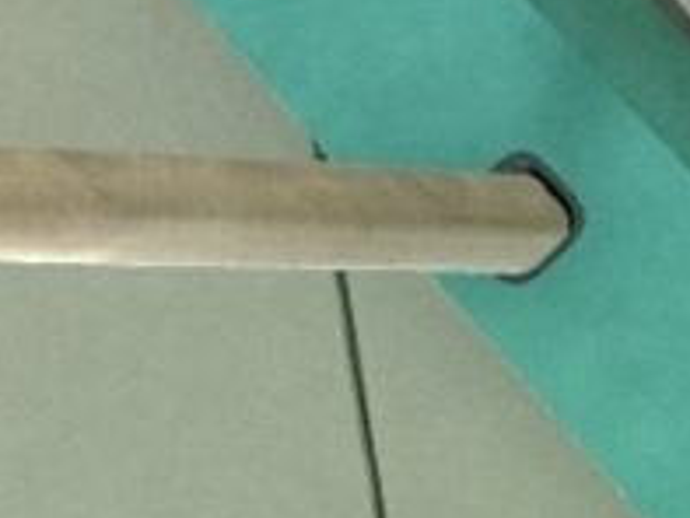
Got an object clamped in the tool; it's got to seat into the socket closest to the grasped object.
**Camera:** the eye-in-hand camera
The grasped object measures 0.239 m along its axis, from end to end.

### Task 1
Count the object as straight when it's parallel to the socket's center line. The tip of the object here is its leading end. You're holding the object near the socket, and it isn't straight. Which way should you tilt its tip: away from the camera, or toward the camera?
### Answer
away

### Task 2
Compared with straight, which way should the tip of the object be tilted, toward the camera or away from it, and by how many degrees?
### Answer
Away from the camera, 2°

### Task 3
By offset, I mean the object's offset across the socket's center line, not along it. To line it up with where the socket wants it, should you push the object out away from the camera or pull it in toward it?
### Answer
Push out
